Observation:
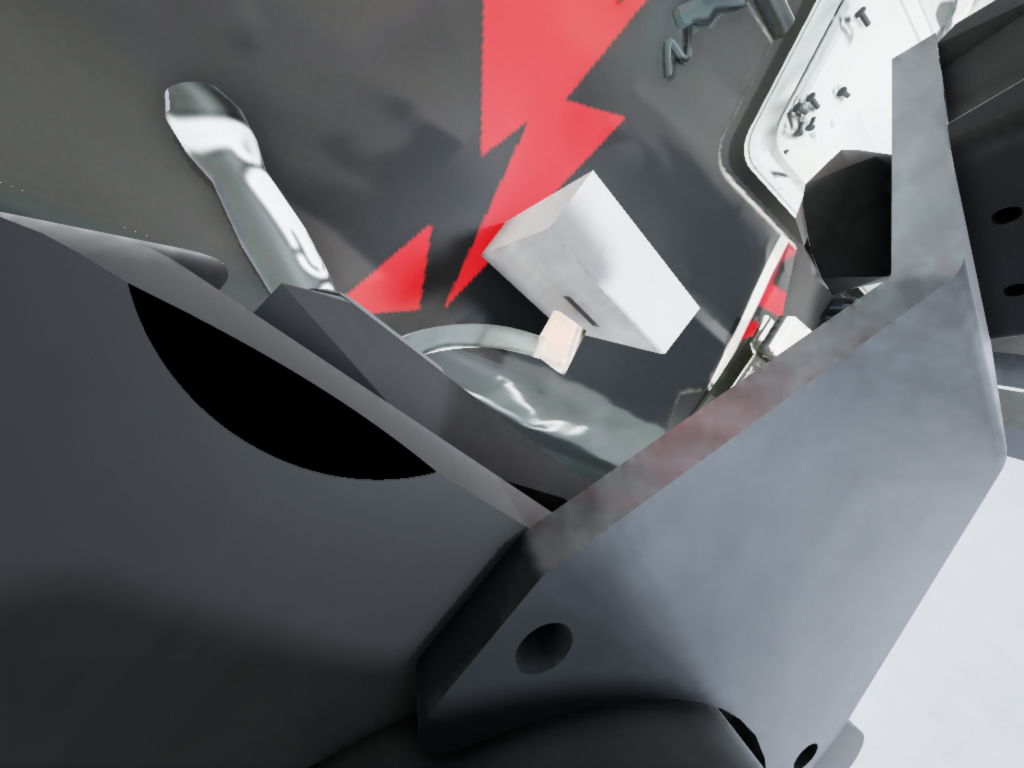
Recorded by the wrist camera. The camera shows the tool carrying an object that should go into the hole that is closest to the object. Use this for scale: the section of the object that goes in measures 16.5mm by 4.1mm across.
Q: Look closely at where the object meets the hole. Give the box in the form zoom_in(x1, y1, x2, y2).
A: zoom_in(450, 270, 620, 440)
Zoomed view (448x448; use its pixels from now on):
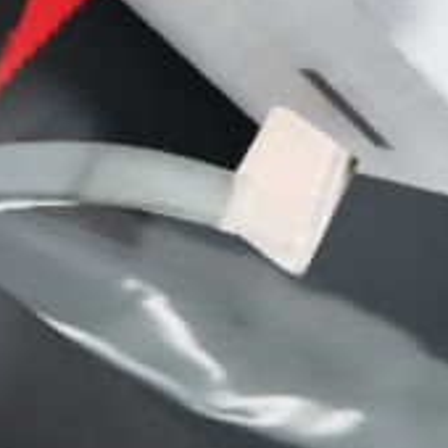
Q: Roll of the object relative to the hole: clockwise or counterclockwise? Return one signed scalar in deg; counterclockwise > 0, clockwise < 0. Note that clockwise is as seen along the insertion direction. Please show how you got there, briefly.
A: Across its leading end, its midline runs from x=298, y=105 to x=355, y=160
Matched to the hole, that would run from x=298, y=105 to x=355, y=160
So it's rolled about 0°
=> 0
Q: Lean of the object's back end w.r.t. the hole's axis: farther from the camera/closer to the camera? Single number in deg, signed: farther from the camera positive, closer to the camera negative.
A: 0
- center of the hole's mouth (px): x=347, y=110
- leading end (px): x=327, y=133
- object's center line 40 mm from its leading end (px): x=157, y=354
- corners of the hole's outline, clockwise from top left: x=296, y=68, x=314, y=69, x=397, y=151, x=376, y=147
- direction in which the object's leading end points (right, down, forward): [0.61, -0.79, -0.01]
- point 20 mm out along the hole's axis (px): x=261, y=223
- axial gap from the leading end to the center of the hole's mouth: 3.7 mm
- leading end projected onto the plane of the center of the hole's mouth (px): x=343, y=112
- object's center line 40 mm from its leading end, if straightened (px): x=158, y=355
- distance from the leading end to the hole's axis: 2.3 mm
